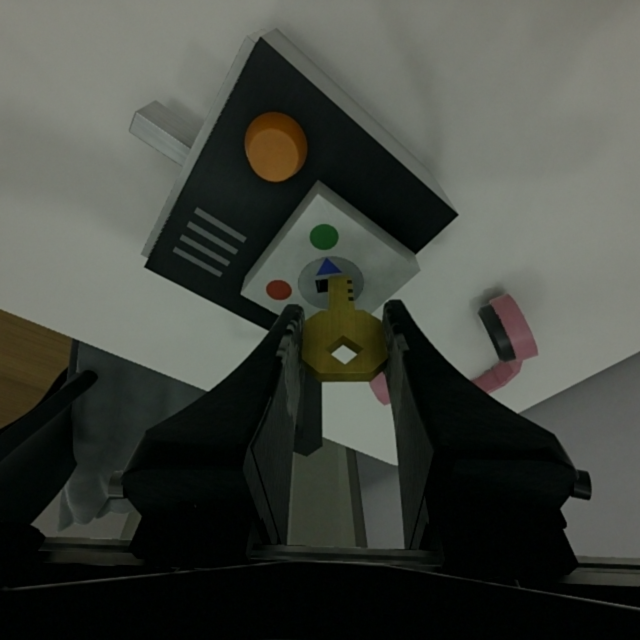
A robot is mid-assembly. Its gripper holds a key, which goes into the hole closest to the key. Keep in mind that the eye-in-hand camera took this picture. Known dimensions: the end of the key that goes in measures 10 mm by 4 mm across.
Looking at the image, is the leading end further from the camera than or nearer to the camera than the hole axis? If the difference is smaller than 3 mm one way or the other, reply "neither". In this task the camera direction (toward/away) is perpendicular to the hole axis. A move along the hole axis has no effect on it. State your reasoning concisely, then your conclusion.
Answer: Leading end at [339, 277], hole at [330, 285]
Gap along the axis ≈ 5.4 mm
Pushed straight in, it lands at [339, 269]
Its miss has a component of 14.5 px nearer to the camera
Scale that way ≈ 1.85 px/mm
Offset = 14.5 / 1.85 = 7.8 mm
Final answer: Nearer

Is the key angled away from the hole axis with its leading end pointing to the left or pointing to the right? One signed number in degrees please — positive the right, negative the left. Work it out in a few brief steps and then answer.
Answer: Leading end at [339, 277]
50 mm back along its center line: [344, 368]
If it were straight, that would be at [345, 367]
The difference has a component of 1.0 px to the left
At about 3.12 px/mm, that's 1.0 / 3.12 = 0.3 mm
Its back end leans asin(0.3 / 50) = 0° that way
Final answer: 0

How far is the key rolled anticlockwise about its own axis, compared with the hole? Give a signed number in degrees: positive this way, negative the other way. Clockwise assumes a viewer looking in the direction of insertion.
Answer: -7
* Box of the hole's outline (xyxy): [316, 277, 344, 291]
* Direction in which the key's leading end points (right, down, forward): [0.01, -0.68, 0.74]
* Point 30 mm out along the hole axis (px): [332, 330]
